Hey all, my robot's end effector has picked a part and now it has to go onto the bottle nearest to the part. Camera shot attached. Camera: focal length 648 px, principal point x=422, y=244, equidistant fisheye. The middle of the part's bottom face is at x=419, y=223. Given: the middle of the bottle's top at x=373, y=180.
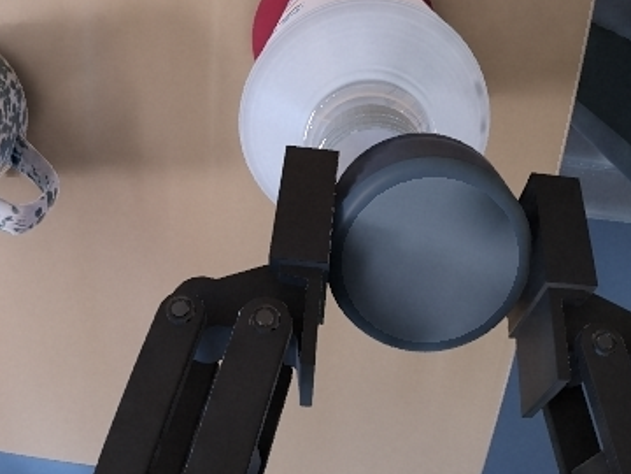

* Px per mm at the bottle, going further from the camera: 4.4
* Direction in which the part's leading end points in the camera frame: [-0.10, -0.36, 0.93]
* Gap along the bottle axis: 28.9 mm
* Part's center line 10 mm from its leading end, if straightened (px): x=427, y=252
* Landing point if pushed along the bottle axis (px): x=403, y=161
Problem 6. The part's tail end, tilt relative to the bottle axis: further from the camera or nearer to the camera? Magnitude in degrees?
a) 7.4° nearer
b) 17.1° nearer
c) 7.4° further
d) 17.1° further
a
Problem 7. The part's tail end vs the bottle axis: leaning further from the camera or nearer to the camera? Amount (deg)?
7.4° nearer
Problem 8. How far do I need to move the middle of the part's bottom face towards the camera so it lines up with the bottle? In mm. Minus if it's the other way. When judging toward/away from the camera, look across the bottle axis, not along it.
-3.0
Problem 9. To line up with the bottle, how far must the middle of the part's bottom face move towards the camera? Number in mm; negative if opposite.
-3.0
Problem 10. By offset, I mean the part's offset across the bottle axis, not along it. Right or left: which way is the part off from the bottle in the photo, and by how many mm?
Right, 6.7 mm
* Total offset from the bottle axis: 7.3 mm
